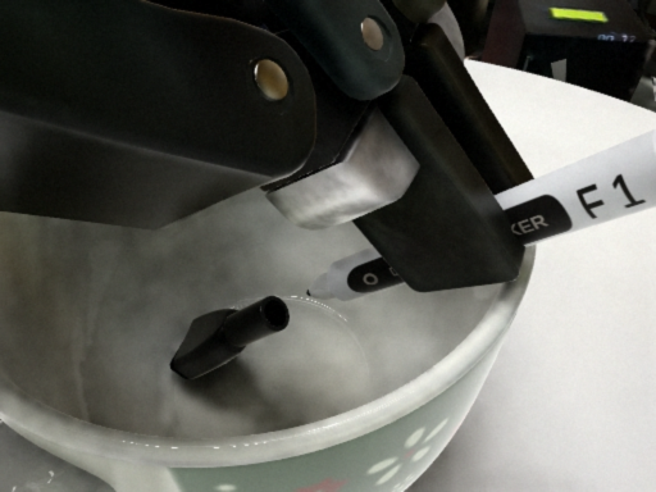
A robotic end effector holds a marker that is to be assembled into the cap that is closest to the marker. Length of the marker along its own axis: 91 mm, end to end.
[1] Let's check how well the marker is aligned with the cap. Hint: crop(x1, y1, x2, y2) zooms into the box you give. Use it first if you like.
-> crop(210, 230, 390, 410)
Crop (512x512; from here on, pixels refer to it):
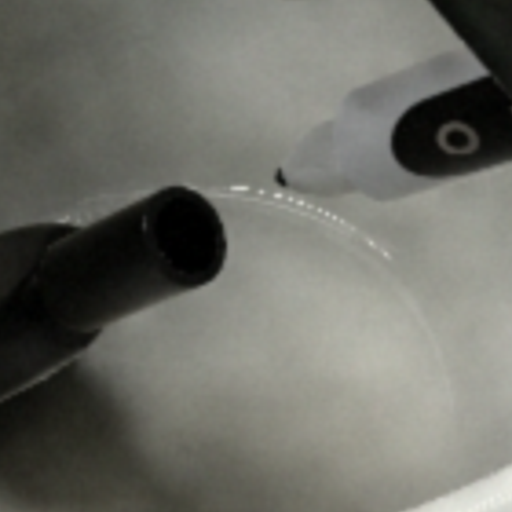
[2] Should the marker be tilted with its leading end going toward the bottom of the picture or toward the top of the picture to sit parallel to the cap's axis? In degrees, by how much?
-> Down, 3°
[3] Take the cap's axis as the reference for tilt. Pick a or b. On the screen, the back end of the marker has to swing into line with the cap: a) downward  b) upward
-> b
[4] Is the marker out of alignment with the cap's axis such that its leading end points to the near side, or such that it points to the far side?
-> Far side
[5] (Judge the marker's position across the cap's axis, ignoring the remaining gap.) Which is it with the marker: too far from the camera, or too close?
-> Too far from the camera, 2 mm.
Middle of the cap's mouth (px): [186, 235]
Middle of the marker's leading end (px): [275, 180]
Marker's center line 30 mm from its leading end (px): [493, 102]
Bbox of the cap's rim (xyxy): [155, 198, 217, 272]
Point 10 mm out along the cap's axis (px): [253, 205]
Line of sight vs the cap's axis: 42°
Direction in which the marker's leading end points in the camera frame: [-0.58, 0.27, 0.76]
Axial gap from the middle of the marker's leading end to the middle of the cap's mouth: 12 mm
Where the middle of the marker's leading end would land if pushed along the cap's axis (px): [194, 218]
